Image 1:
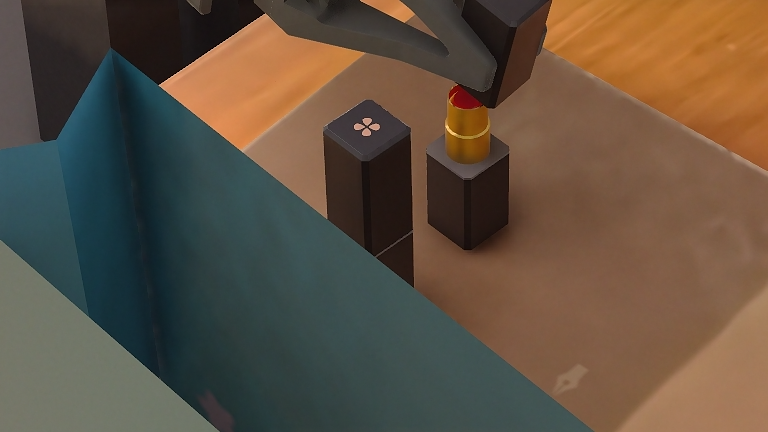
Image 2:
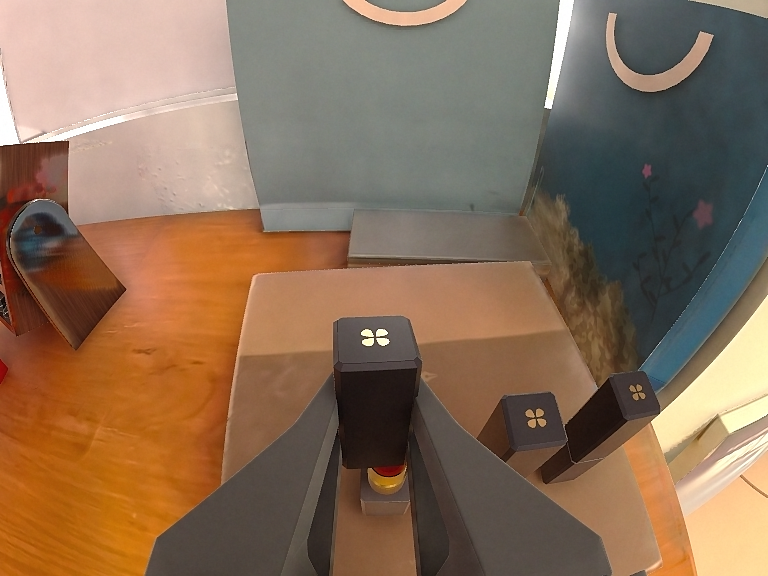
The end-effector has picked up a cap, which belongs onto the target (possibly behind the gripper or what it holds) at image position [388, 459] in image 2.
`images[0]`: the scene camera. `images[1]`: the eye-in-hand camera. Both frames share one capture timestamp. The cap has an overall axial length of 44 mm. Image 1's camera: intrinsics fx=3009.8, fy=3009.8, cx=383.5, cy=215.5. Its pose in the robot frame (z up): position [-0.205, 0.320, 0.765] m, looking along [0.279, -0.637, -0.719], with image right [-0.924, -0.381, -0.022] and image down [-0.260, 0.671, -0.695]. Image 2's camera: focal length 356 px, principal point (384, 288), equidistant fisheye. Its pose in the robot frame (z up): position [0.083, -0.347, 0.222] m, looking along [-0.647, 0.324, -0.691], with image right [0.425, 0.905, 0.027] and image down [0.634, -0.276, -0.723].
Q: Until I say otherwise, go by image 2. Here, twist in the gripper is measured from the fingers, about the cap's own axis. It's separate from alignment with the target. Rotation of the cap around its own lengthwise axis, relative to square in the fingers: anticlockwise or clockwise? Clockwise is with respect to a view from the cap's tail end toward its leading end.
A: Anticlockwise
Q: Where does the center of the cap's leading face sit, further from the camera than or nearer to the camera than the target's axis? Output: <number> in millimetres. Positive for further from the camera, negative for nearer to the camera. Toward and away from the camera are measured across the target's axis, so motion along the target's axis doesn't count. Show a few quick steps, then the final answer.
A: Image 2: leading end at (372, 441), target at (388, 459)
Image 1: leading end at (488, 73), target at (467, 96)
Let g be the gap along the axis, d the offset away from image 2's camera, and s the offset to the right in image 2
s ≈ -5.7 mm
In image 2 it looks 5.5 mm out along the axis: 0.32 g + 0.94 d + 0.07 s = 5.5
In image 1 it looks 7.0 mm out along the axis: 0.72 g - 0.52 d - 0.45 s = 7.0
Solving: g = 8.6 mm, d = 3.4 mm
So: 3.4
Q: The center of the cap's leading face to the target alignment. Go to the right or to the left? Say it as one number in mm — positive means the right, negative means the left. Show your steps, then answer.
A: Leading end at (372, 441), target at (388, 459)
Gap along the axis ≈ 8.5 mm
Pushed straight on, it lands at (372, 450)
Its miss has a component of 16.6 px to the left
Scale that way ≈ 2.91 px/mm
Offset = 16.6 / 2.91 = 5.7 mm
So: 5.7
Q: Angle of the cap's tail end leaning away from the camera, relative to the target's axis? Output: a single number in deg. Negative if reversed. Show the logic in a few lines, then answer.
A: If it were straight, the cap would be seen about 22° from end-on
It's seen about 35° from end-on
Its tail end leans 35 - 22 = 13° further from the camera, so its leading end points nearer to the camera
So: 13
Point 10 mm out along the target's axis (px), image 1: (467, 73)
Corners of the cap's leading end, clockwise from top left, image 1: (442, 72), (484, 36), (533, 75), (491, 111)
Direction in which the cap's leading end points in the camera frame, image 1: [-0.13, 0.55, 0.82]
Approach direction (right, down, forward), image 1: [0.02, 0.69, 0.72]
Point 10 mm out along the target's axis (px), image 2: (389, 449)
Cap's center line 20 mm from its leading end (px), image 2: (373, 401)
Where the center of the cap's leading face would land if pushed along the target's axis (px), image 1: (487, 93)
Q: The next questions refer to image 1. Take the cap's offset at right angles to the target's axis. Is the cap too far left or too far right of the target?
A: right
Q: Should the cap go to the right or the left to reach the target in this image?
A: The left
